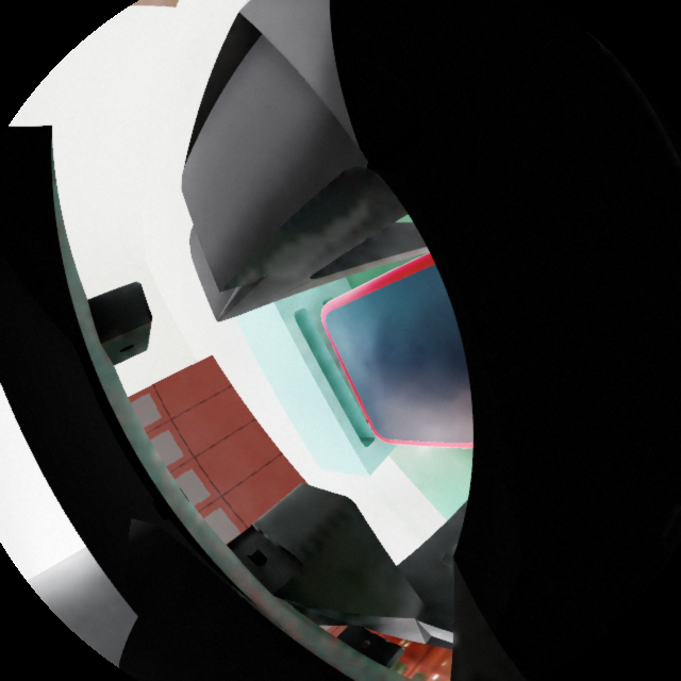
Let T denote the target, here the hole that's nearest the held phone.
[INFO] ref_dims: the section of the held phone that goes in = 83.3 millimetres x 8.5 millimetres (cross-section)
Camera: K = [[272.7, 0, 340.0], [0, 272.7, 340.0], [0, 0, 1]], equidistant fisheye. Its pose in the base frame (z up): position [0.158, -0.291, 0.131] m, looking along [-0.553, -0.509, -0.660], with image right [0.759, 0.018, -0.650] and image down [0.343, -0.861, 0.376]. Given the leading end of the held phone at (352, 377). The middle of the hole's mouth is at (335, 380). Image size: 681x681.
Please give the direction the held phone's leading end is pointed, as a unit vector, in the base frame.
[-0.82, -0.57, -0.03]

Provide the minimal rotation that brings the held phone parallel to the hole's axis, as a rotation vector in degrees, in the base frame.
[-1, 1, 5]

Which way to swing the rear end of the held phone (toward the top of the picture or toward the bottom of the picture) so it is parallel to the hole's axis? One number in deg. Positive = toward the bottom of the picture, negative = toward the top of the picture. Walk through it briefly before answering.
Leading end at (352, 377)
50 mm back along its center line: (431, 366)
If it were straight, that would be at (429, 356)
The difference has a component of 10.2 px toward the bottom of the picture
At about 2.43 px/mm, that's 10.2 / 2.43 = 4.2 mm
Its rear end leans asin(4.2 / 50) = 5° that way, so its leading end points toward the top of the picture
=> -5

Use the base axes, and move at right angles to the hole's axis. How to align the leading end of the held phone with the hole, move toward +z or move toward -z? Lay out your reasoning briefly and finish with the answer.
Move toward the bottom of the picture ≈ -1.0 mm, along [0.60, -0.75, 0.28]
Move away from the viewer ≈ -7.2 mm, along [0.18, -0.22, -0.96]
z: -1.0 × 0.28 + -7.2 × -0.96 = 6.6 mm
=> +z

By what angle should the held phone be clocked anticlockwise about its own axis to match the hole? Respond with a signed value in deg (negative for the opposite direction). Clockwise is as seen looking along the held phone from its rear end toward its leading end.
0

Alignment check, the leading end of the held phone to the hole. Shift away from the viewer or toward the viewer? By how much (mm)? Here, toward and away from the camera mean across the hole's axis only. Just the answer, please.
Toward, 7.2 mm

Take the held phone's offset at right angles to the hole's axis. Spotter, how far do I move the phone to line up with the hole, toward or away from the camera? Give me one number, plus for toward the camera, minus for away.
+7.2 mm

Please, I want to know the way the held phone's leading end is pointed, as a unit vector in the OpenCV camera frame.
[-0.62, 0.19, 0.76]

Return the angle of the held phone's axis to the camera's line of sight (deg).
41°

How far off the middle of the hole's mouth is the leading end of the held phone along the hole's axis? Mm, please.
5.0 mm

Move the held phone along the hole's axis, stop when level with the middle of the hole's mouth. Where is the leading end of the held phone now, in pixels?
(346, 379)

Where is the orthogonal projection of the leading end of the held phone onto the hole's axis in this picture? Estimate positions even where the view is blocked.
(341, 378)
